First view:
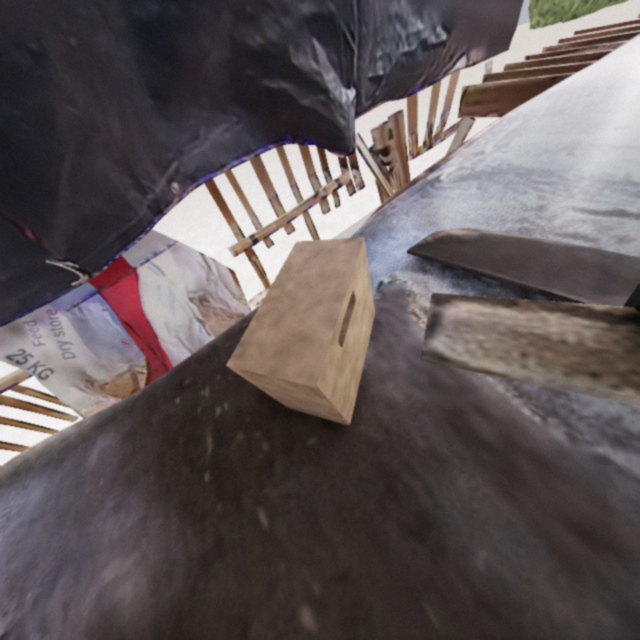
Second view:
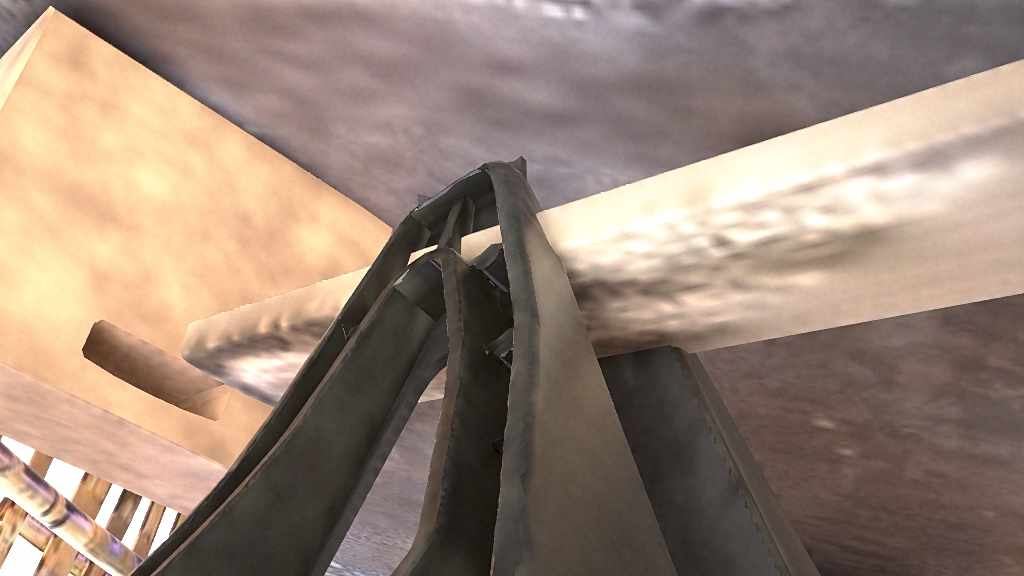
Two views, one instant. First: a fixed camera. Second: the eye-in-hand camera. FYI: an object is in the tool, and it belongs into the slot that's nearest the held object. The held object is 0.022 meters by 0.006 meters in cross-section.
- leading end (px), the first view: [426, 324]
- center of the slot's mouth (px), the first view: [347, 317]
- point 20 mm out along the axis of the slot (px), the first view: [405, 322]
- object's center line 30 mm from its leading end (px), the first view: [565, 343]
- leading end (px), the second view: [254, 374]
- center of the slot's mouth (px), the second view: [158, 373]
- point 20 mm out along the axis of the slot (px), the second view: [224, 346]
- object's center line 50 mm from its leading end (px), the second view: [529, 308]
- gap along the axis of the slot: 26.1 mm
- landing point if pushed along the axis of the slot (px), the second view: [164, 406]
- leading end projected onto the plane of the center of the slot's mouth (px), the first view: [343, 317]
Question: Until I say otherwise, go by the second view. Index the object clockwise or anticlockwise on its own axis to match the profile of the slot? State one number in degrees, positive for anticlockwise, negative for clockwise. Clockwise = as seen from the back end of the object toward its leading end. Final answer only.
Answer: -3
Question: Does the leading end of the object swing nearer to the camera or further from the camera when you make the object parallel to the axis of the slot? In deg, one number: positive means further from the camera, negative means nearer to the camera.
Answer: 2
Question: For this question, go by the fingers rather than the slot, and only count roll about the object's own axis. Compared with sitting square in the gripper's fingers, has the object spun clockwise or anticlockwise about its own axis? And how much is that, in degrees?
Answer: anticlockwise, 8 deg
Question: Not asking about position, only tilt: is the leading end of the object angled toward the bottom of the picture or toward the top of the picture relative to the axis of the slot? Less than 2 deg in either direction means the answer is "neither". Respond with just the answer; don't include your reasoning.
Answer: up
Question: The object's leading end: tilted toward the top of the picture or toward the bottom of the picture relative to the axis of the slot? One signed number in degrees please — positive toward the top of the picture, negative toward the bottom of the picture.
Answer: 4
